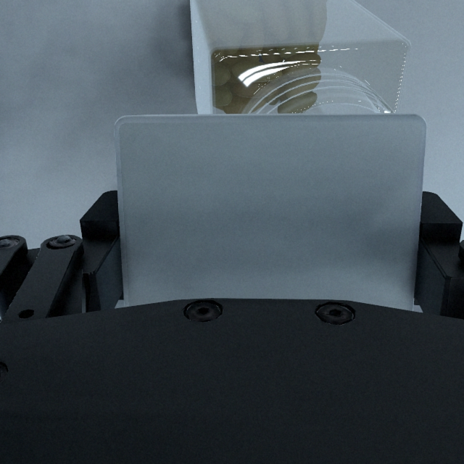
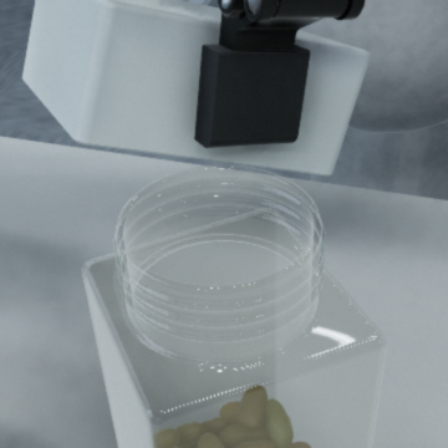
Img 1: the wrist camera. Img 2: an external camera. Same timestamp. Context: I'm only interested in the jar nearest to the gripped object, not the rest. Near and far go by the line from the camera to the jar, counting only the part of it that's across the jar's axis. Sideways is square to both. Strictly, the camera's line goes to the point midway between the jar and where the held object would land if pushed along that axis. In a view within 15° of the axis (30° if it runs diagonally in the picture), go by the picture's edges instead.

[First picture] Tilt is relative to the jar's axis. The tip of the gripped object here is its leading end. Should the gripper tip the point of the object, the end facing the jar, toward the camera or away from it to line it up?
Toward the camera
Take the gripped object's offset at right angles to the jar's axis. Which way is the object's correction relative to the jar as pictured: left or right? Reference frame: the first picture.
Right
